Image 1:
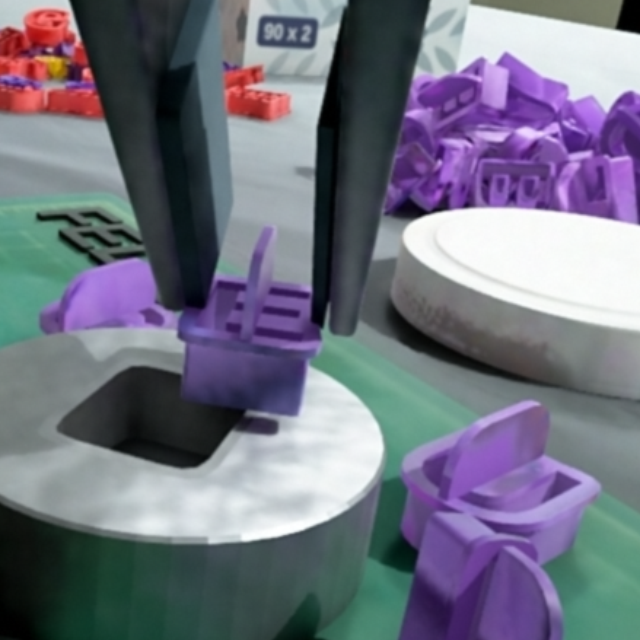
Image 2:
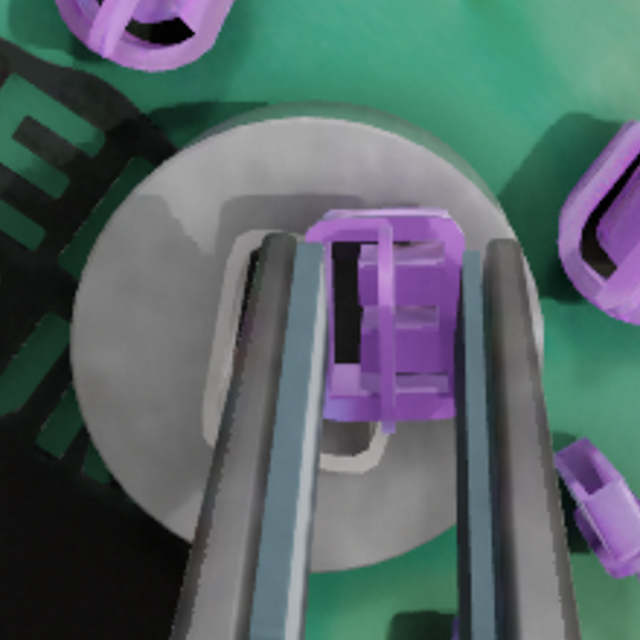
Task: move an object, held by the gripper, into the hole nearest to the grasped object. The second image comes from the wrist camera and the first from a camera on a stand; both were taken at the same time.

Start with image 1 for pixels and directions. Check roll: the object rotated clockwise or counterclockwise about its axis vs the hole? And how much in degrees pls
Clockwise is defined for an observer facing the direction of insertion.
11 deg counterclockwise
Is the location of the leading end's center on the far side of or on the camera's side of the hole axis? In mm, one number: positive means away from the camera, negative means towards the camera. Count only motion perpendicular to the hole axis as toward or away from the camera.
8
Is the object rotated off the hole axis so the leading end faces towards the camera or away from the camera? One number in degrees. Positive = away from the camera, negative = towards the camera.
1
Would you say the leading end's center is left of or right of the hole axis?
right
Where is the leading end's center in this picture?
(250, 376)
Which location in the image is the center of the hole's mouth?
(160, 412)
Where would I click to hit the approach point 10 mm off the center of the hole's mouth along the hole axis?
(165, 352)
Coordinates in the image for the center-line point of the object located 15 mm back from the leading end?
(259, 287)
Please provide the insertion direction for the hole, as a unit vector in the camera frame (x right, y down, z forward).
[-0.08, 0.91, 0.41]
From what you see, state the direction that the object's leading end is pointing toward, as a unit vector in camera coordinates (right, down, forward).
[-0.07, 0.90, 0.42]
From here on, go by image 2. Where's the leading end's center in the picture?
(389, 291)
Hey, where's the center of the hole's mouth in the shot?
(308, 352)
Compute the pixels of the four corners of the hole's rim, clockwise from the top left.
(243, 241), (406, 269), (369, 461), (210, 435)
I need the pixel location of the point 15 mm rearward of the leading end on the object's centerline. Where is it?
(387, 330)
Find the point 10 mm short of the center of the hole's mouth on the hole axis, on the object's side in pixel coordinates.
(302, 380)
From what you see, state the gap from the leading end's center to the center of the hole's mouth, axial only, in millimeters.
4
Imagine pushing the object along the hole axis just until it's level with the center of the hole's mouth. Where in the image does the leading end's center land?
(389, 283)
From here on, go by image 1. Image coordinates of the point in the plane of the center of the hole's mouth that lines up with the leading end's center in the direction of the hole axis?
(247, 397)
